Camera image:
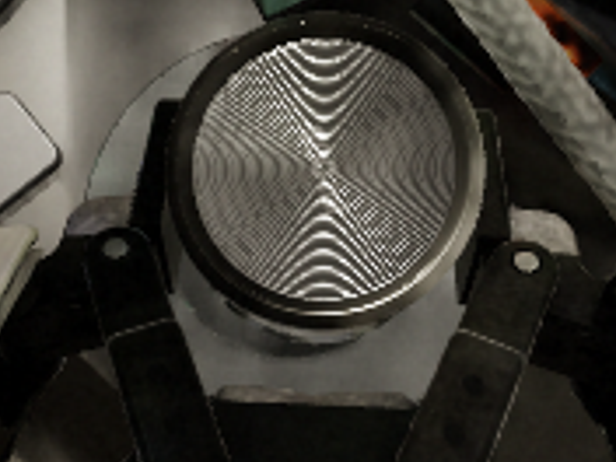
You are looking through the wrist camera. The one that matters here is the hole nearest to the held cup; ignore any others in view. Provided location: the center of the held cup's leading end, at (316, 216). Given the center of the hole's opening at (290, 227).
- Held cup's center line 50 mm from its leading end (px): (320, 186)
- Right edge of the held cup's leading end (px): (442, 216)
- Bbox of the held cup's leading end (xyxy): [192, 94, 441, 342]
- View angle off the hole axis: 10°
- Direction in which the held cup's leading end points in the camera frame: [0.02, 0.09, 1.00]
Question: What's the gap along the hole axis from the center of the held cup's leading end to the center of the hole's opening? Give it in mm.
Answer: Hard to tell when looking along the axis: probably 0 to 13 mm. A look from the side would settle it.
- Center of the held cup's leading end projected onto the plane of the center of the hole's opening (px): (316, 219)
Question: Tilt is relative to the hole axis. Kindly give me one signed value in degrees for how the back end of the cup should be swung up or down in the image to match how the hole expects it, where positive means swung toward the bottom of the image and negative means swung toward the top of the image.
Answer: -4°
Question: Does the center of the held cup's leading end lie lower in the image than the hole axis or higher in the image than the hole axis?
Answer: Higher
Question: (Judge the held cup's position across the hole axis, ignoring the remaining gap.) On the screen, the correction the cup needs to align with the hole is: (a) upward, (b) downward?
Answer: (b) downward
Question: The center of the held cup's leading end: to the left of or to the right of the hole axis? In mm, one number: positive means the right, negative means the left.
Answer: +6.6
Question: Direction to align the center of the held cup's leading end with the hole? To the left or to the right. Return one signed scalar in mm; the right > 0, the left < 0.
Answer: -6.6
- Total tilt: 4°
